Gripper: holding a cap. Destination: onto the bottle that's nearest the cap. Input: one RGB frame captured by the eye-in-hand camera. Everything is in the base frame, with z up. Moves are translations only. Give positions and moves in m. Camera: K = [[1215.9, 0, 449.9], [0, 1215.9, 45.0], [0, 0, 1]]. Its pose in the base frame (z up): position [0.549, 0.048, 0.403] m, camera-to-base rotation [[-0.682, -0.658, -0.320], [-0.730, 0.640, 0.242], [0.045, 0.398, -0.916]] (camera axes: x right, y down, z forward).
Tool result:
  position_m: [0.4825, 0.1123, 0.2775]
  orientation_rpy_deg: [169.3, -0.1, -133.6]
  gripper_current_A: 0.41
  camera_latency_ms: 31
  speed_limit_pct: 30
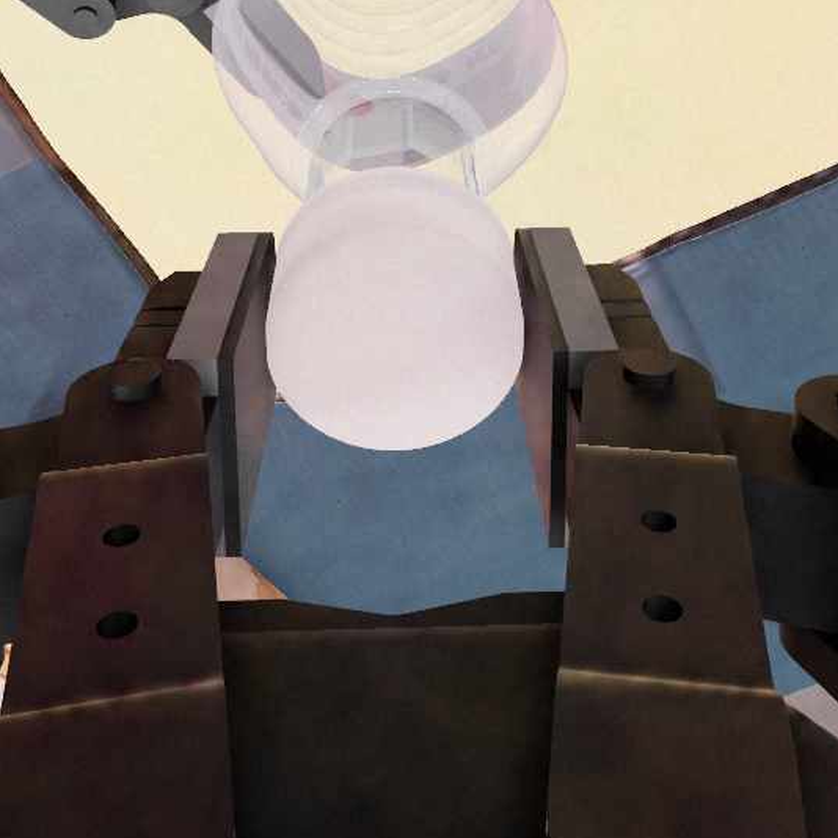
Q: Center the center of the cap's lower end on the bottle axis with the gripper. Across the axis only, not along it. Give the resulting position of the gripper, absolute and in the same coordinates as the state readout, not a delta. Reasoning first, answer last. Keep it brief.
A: Now at [0.4825, 0.1123, 0.2775]
Move by [-0.0012, 0.0010, 0.0000]
x: 0.4825 - 0.0012 = 0.4813
y: 0.1123 + 0.0010 = 0.1133
z: 0.2775 + 0.0000 = 0.2775
Final answer: [0.4813, 0.1133, 0.2775]
